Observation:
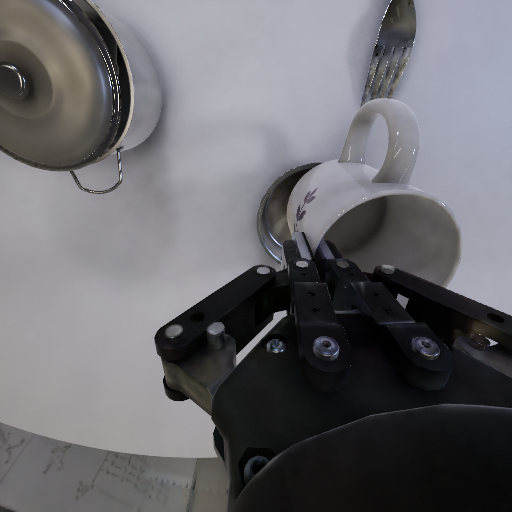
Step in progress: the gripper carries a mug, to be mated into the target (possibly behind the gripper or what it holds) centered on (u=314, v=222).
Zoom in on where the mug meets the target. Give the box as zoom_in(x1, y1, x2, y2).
zoom_in(180, 70, 450, 340)
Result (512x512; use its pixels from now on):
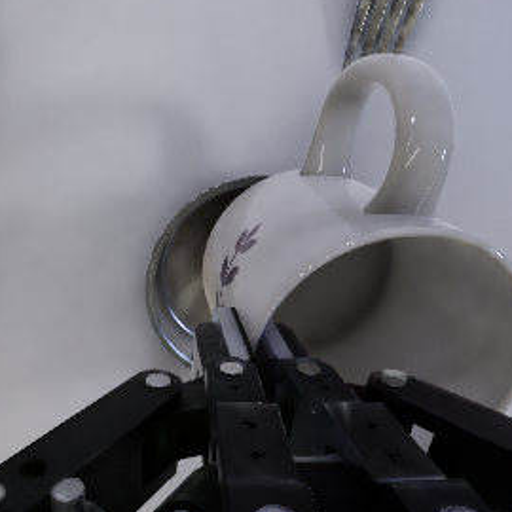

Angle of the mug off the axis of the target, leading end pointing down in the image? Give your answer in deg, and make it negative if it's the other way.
1

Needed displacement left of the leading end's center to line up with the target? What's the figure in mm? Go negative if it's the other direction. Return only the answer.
17

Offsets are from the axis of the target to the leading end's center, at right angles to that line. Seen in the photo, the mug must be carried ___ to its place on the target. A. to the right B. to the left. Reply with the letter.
B

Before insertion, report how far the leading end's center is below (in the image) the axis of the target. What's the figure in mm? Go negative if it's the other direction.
-11

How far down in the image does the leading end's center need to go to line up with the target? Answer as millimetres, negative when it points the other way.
11

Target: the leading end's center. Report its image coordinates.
(295,266)

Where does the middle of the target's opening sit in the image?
(254,289)

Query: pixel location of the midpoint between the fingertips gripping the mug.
(234,335)

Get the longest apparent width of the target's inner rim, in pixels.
213 px

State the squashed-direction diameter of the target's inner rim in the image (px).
189 px

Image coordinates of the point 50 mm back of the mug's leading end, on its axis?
(332,309)

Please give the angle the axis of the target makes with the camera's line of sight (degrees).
24°

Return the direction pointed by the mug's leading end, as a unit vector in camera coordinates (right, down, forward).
[-0.01, -0.45, 0.89]

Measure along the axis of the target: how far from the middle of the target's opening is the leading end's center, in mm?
0 mm

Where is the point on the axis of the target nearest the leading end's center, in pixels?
(254,289)

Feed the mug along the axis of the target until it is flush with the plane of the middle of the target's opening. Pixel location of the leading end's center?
(295,266)
